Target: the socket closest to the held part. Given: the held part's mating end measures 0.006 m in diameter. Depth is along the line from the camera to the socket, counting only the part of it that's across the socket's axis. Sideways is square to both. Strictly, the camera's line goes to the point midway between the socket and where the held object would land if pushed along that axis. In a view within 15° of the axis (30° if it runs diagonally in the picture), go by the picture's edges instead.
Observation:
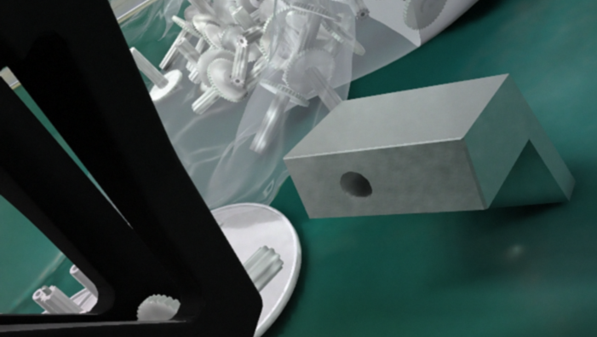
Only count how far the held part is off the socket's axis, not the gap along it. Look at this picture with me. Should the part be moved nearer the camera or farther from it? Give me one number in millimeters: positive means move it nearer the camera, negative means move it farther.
-1.0 mm
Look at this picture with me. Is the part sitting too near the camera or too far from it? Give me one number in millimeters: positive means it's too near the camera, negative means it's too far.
+1.0 mm
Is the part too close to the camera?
Yes.
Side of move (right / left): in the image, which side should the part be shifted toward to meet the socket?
Right
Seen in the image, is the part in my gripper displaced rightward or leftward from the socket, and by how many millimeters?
Leftward, 3.7 mm
